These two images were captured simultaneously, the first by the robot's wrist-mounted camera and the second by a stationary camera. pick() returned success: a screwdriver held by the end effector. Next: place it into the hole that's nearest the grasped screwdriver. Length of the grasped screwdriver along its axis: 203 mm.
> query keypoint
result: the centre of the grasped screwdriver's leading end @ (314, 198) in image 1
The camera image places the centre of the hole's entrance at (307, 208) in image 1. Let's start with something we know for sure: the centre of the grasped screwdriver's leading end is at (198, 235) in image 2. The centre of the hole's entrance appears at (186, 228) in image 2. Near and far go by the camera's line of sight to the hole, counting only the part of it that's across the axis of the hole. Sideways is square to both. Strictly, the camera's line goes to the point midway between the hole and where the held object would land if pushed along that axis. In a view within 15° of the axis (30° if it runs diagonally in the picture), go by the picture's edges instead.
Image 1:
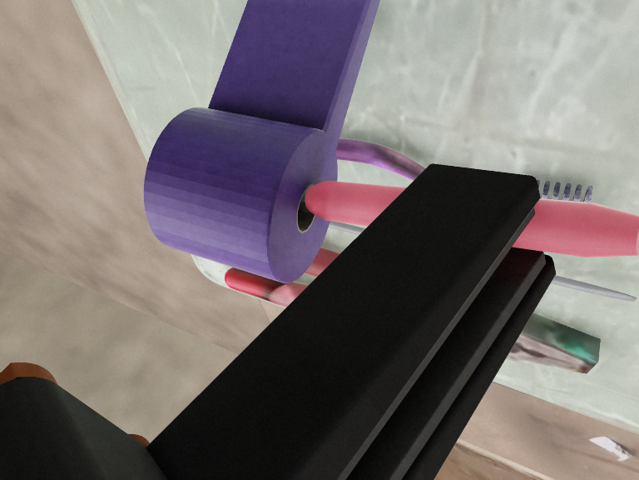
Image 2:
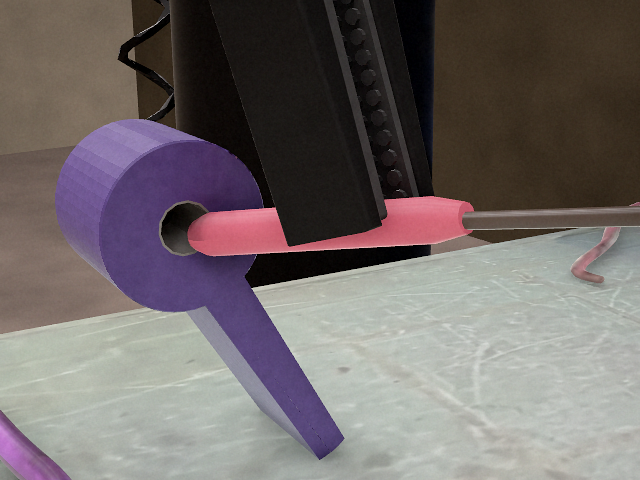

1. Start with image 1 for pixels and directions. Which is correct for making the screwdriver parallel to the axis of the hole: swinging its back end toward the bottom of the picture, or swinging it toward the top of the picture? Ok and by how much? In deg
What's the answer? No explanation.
Down, 4°

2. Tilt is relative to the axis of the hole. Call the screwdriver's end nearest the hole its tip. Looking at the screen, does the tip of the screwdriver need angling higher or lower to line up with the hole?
Higher

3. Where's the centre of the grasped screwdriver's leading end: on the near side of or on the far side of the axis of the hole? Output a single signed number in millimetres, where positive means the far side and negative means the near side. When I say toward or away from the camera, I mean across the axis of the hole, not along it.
-0.7

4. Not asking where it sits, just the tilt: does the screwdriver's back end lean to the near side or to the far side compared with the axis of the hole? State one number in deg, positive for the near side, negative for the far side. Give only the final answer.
23

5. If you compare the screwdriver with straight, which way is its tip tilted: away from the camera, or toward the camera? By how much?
Away from the camera, 23 degrees

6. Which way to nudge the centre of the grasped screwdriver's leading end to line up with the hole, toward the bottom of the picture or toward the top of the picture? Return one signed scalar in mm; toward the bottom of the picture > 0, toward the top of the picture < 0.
2.8

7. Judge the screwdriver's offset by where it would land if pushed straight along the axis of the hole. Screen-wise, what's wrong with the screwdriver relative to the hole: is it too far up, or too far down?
It's too far up on the screen.
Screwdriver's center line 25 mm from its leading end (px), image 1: (393, 209)
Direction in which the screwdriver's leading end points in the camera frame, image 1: [-0.71, -0.15, 0.68]
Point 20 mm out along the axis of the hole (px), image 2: (221, 249)
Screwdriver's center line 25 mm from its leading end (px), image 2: (276, 230)
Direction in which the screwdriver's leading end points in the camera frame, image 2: [-0.75, 0.03, 0.66]
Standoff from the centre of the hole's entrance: 1.4 mm
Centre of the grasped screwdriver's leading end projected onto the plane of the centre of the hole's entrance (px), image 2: (196, 233)
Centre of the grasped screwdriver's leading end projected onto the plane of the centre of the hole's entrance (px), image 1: (309, 197)

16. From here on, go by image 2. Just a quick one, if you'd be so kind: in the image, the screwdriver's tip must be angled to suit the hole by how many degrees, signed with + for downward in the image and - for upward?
-22°

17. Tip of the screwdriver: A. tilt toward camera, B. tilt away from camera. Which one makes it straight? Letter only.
B

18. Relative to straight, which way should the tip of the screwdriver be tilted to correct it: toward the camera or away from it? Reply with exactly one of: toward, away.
away
